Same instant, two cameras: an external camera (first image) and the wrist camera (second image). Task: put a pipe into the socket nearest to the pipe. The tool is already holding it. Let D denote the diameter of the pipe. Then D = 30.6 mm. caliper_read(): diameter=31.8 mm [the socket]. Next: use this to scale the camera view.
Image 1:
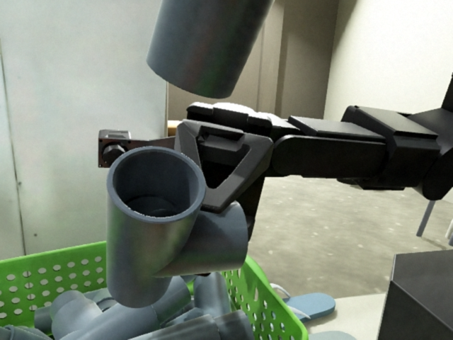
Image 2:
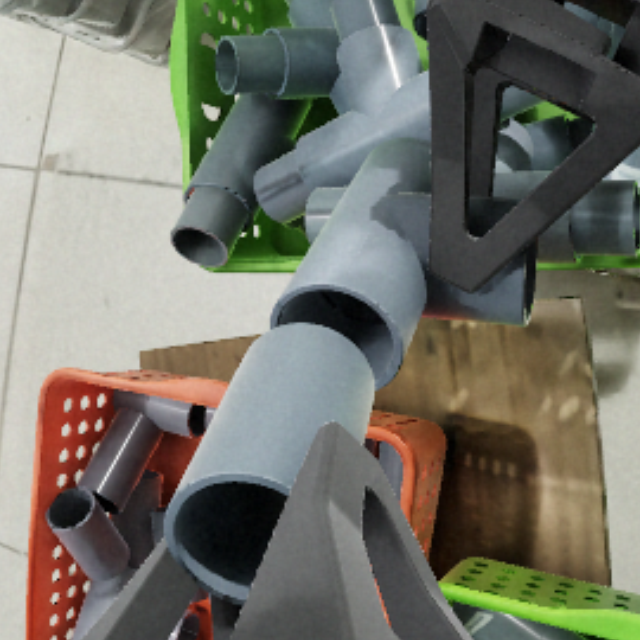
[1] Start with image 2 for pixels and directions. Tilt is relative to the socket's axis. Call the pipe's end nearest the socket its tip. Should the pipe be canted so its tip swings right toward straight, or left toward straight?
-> Right
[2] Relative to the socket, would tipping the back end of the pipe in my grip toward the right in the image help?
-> No
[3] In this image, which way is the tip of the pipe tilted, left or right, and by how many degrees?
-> Left, 4 degrees
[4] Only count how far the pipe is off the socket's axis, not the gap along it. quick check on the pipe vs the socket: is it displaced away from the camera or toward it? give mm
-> toward the camera, 17.7 mm
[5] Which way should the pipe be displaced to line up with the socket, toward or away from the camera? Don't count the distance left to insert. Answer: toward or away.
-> away
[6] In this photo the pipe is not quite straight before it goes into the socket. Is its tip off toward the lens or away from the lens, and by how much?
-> Away from the lens, 14°
